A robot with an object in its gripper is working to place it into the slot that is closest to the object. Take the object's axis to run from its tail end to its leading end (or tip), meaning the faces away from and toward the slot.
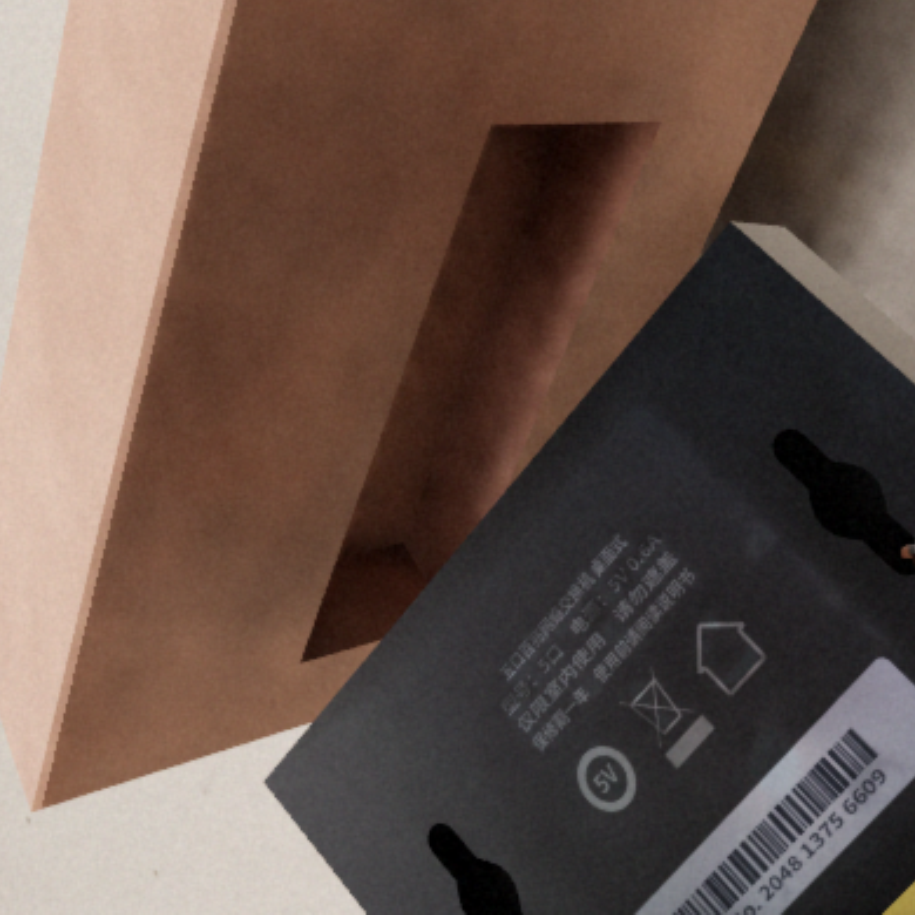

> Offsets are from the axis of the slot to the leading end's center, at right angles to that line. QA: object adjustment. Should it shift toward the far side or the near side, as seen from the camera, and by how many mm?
Far side, 2.1 mm
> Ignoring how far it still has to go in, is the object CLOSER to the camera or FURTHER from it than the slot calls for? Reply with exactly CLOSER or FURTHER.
CLOSER
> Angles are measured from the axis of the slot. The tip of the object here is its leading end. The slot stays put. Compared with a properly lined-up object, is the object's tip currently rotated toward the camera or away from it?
The tip is rotated 18.9° toward the camera.
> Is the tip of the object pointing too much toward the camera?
Yes
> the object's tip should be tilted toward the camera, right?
no
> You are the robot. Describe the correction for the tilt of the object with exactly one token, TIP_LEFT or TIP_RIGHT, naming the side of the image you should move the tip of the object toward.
TIP_RIGHT
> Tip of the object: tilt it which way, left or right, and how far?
7.5° to the right
